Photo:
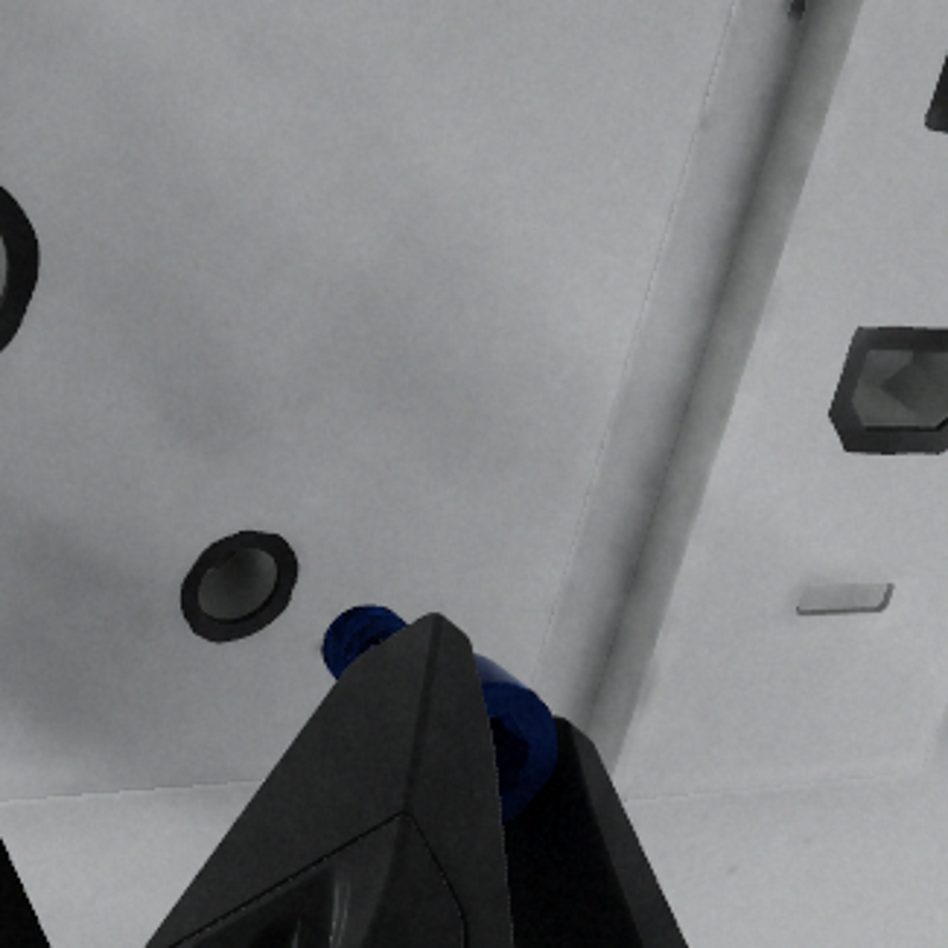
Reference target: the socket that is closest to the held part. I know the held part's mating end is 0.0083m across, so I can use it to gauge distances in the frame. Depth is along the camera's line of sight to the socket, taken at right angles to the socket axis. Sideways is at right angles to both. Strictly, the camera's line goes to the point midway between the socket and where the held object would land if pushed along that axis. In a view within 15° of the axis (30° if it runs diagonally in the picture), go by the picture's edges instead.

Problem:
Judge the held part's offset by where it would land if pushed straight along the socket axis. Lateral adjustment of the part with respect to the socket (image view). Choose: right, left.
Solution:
Left

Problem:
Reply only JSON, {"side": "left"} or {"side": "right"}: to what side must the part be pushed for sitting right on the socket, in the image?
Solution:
{"side": "left"}

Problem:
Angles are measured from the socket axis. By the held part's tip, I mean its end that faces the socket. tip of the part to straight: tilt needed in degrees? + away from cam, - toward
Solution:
-14°
